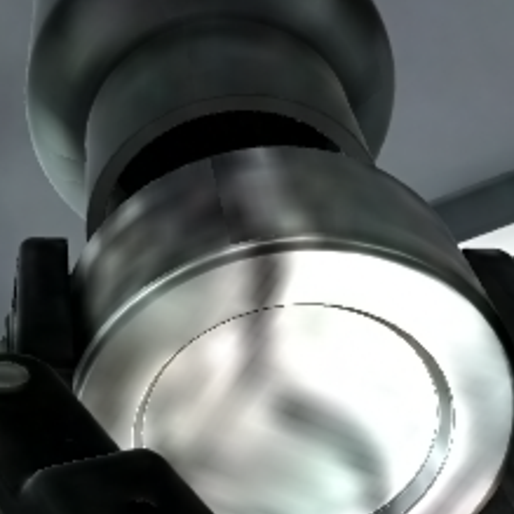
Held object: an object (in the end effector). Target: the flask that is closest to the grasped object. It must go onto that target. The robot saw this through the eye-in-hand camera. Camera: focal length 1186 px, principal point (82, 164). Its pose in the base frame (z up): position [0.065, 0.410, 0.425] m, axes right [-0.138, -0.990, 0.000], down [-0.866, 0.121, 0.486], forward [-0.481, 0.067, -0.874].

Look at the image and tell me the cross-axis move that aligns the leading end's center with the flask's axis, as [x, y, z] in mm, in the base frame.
[-2.6, 0.6, 0.0]
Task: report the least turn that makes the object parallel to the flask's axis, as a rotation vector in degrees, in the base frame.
[-1, -2, 0]
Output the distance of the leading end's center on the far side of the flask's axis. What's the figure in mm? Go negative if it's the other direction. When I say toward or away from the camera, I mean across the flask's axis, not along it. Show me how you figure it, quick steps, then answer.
Leading end at (263, 327), flask at (235, 228)
Gap along the axis ≈ 29.8 mm
Pushed straight on, it lands at (238, 214)
Its miss has a component of 13.4 px towards the camera
Scale that way ≈ 5.28 px/mm
Offset = 13.4 / 5.28 = 2.5 mm
=> -2.5
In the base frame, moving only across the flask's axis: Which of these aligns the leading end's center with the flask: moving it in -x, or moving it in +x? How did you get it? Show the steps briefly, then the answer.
Move right ≈ -0.9 mm, along [0.10, -0.99, 0.00]
Move away from the camera ≈ 2.5 mm, along [-0.99, -0.10, 0.00]
x: -0.9 × 0.1 + 2.5 × -0.99 = -2.6 mm
=> -x
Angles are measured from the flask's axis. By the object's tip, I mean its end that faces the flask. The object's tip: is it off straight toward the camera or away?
Away, by 2°.
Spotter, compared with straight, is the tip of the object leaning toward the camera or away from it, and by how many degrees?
Away from the camera, 2°
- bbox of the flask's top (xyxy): [86, 93, 387, 348]
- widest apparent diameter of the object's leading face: 412 px
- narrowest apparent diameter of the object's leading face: 337 px
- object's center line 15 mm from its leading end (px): (281, 395)
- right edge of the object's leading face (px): (467, 284)
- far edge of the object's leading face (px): (296, 481)
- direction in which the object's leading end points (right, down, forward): [-0.02, -0.44, 0.90]
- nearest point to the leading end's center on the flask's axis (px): (259, 343)
